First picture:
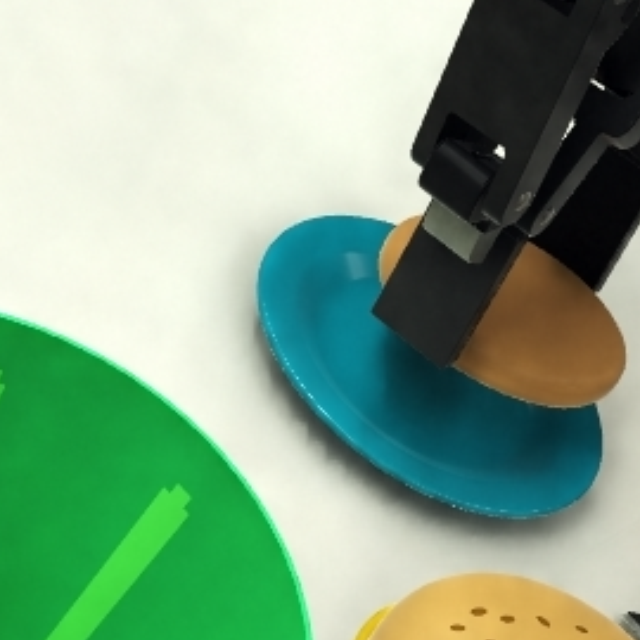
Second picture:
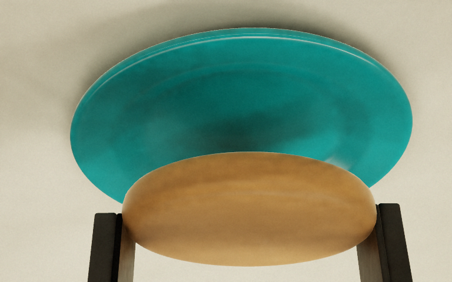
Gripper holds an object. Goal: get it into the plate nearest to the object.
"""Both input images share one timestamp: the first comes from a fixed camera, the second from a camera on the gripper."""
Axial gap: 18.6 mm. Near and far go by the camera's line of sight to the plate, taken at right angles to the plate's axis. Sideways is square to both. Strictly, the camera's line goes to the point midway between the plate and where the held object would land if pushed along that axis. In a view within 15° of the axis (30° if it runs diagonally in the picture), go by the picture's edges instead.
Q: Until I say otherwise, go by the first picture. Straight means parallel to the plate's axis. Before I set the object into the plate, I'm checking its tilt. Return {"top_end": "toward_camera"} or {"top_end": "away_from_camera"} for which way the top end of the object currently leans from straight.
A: {"top_end": "away_from_camera"}
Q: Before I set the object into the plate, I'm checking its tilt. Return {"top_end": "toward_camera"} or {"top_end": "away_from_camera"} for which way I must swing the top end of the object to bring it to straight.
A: {"top_end": "toward_camera"}
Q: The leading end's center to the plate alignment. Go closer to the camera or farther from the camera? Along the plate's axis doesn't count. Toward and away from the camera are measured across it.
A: farther
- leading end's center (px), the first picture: [493, 322]
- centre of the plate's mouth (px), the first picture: [436, 354]
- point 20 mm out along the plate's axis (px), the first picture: [478, 300]
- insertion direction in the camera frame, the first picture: [-0.49, 0.68, 0.54]
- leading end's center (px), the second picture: [247, 202]
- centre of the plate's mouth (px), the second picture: [242, 157]
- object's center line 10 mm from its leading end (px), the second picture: [247, 237]
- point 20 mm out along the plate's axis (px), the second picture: [246, 217]
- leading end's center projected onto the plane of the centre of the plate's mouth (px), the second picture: [243, 145]
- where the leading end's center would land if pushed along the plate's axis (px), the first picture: [454, 373]
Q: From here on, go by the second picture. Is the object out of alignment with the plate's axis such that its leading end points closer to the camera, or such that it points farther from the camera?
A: closer
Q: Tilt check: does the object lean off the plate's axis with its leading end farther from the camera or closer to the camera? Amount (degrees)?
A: 6° closer
